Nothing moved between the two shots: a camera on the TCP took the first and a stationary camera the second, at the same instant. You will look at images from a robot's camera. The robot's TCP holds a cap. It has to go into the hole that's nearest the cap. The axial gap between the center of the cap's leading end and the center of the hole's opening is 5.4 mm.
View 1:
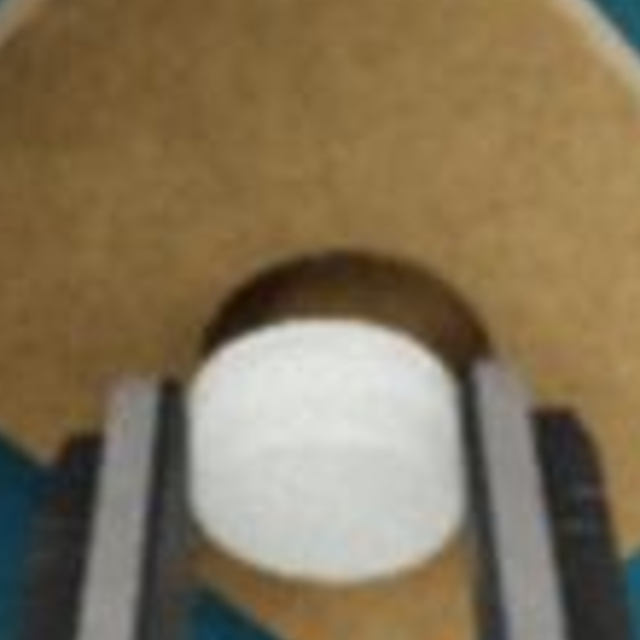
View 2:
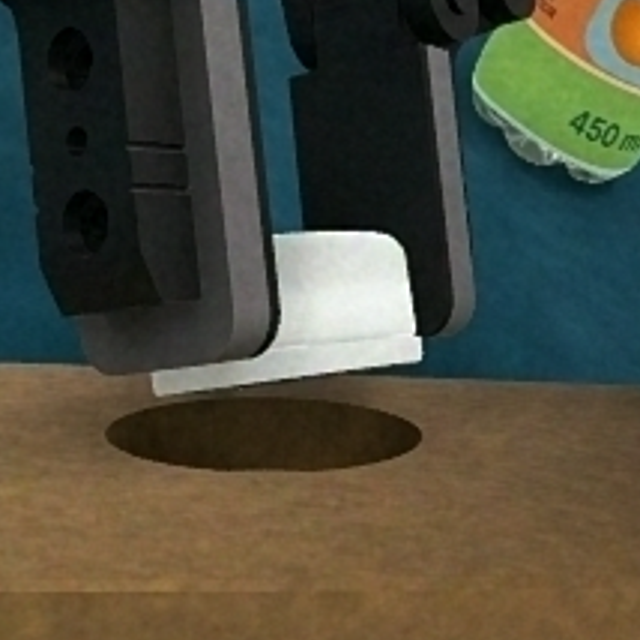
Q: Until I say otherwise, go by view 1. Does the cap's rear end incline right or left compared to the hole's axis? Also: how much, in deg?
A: Left, 1°

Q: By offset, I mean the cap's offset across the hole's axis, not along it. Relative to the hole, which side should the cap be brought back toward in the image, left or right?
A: Right

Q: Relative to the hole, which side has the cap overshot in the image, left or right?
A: Left

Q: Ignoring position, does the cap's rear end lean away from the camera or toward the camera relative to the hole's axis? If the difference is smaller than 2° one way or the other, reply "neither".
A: Away

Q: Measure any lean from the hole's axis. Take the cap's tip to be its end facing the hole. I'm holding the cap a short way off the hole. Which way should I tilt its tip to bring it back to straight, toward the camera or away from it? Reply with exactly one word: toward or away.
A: away

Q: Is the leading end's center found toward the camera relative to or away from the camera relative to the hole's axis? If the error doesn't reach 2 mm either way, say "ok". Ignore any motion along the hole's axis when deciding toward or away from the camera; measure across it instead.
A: ok

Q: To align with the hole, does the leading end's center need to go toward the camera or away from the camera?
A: Away
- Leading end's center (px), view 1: [323, 403]
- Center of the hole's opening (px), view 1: [345, 380]
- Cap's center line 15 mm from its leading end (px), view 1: [325, 513]
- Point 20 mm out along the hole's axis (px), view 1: [351, 490]
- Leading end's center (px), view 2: [293, 382]
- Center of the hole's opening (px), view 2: [269, 430]
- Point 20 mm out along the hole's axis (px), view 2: [280, 260]
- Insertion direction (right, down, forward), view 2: [-0.08, 1.00, 0.06]
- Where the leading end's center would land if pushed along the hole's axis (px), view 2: [290, 427]
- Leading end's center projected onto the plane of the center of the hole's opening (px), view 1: [322, 376]
